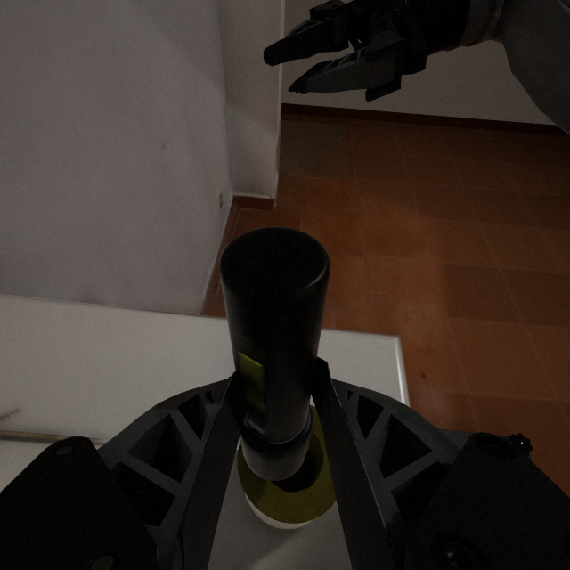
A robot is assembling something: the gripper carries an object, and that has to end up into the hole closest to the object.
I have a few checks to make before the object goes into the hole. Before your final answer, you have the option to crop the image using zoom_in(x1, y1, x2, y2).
zoom_in(140, 300, 380, 540)
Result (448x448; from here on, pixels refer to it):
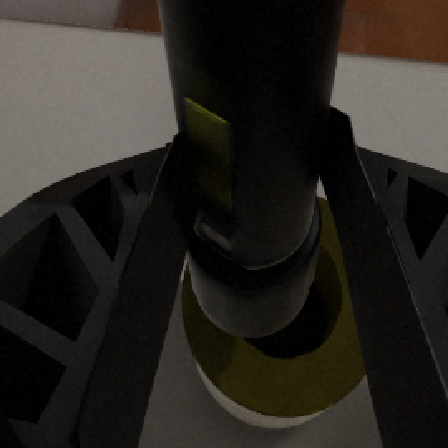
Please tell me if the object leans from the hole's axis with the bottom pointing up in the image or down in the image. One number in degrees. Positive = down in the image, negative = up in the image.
6.7
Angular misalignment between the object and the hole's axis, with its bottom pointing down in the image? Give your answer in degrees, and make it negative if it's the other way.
6.7
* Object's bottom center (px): (252, 273)
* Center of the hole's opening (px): (284, 290)
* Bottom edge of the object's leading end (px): (251, 339)
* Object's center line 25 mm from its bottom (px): (252, 233)
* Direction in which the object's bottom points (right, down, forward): [-0.02, 0.71, 0.70]
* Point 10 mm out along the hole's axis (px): (287, 282)
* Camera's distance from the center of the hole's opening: 19.9 cm
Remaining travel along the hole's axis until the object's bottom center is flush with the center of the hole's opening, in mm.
Hard to tell when looking along the axis: probably 14 to 35 mm. A look from the side would settle it.
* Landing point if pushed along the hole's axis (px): (250, 290)
